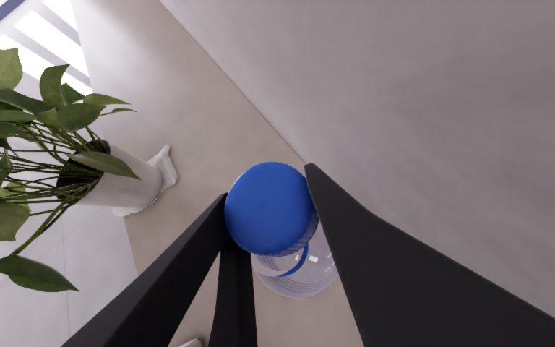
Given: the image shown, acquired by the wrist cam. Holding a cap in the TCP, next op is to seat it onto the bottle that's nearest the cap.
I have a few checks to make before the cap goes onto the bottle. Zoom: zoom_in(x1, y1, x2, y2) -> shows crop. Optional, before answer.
zoom_in(190, 140, 360, 310)
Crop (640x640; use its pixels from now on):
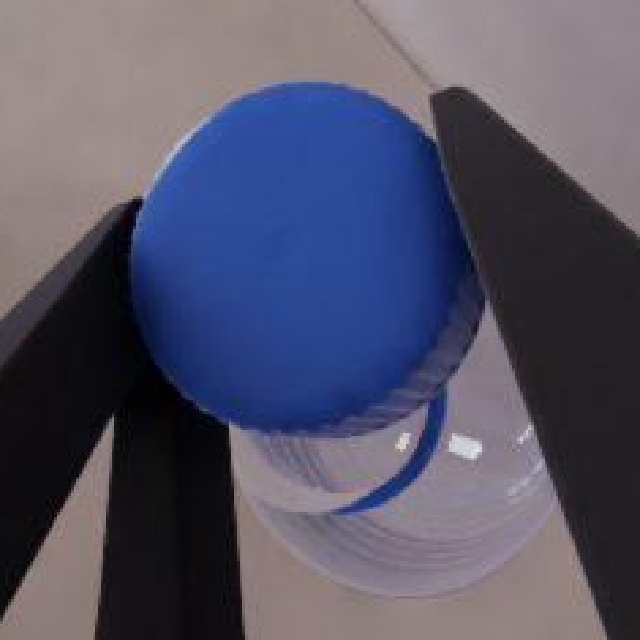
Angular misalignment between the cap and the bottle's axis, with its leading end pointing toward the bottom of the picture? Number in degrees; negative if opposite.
+2
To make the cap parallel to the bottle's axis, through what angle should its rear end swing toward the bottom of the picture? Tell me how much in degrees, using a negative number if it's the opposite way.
+2
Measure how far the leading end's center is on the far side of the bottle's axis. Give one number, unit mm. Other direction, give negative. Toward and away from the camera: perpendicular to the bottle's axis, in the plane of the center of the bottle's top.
-6
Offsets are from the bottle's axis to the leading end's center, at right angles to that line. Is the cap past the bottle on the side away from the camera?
No
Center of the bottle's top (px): [306, 391]
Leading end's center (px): [330, 268]
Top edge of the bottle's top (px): [325, 281]
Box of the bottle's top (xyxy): [208, 281, 414, 512]
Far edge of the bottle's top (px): [209, 370]
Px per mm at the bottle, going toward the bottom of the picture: 9.0
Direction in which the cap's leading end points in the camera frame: [0.30, 0.37, 0.88]
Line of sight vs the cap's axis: 20°
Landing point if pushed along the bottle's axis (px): [375, 291]
